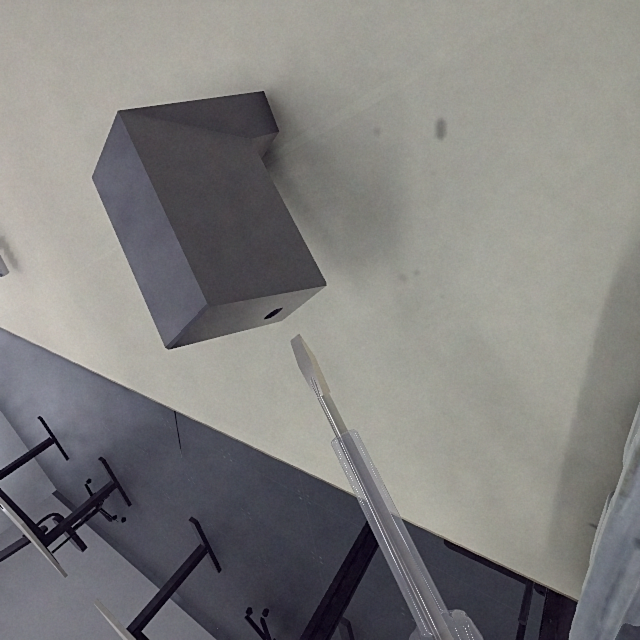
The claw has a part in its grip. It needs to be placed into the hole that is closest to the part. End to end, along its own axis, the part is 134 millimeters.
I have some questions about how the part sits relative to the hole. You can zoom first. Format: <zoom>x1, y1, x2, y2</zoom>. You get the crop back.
<zoom>190, 270, 400, 480</zoom>
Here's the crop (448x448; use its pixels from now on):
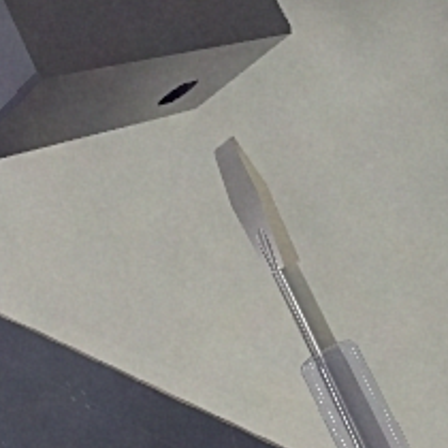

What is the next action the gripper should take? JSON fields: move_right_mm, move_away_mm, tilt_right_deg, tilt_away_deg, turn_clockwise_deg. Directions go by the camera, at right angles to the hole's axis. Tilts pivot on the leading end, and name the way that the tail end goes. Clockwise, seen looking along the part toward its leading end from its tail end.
{"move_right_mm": -1.9, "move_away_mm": -1.7, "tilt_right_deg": 0, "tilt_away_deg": 5, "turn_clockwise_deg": 0}

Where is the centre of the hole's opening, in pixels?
[177, 93]

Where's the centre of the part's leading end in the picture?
[223, 144]

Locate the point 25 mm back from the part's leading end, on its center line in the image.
[336, 373]

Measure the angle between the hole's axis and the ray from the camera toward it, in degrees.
76°

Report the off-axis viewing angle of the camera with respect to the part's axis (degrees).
76°

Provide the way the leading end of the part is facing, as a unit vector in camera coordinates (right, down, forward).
[-0.44, -0.86, 0.26]

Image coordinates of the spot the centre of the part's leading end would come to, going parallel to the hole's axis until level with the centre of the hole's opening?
[195, 88]

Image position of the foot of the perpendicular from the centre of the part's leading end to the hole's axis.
[205, 150]

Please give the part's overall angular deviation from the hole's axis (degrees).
5°
